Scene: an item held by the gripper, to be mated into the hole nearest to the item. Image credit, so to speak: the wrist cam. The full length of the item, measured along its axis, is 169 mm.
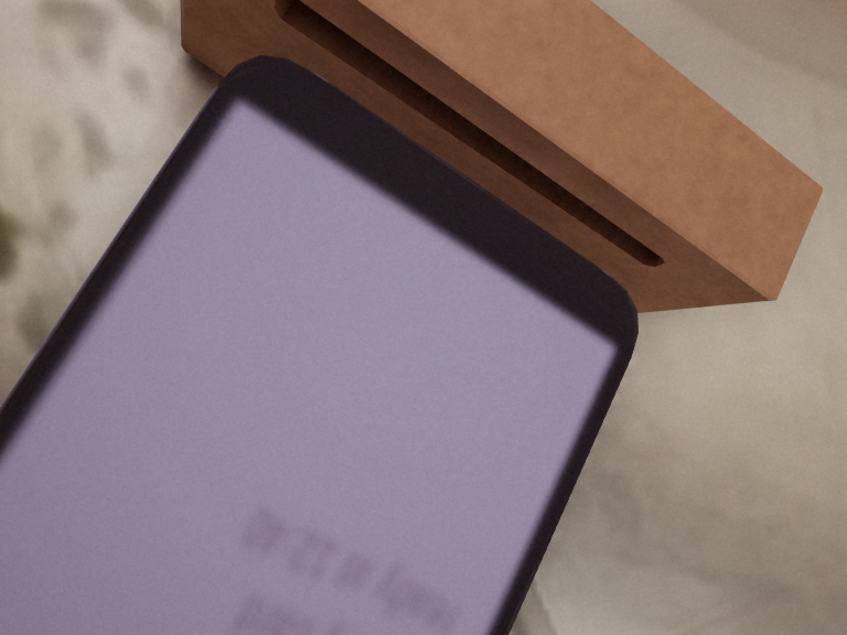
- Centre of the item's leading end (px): [467, 184]
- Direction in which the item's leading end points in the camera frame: [0.46, -0.86, 0.23]
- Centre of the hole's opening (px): [480, 143]
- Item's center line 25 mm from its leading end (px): [390, 324]
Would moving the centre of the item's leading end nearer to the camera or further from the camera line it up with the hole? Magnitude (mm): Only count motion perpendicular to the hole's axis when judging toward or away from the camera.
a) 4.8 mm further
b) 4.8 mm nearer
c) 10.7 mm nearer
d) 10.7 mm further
a
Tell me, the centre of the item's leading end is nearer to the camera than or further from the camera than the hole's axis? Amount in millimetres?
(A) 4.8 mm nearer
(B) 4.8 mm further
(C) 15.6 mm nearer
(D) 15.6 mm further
A
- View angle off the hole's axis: 64 deg
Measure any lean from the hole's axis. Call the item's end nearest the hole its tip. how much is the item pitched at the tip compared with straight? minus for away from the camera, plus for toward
-2°
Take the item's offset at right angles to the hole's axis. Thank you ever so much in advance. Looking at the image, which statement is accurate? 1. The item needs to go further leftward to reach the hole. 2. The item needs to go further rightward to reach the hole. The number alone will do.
1
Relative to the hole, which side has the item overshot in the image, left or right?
Right
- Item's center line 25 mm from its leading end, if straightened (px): [389, 324]
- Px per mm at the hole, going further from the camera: 2.8
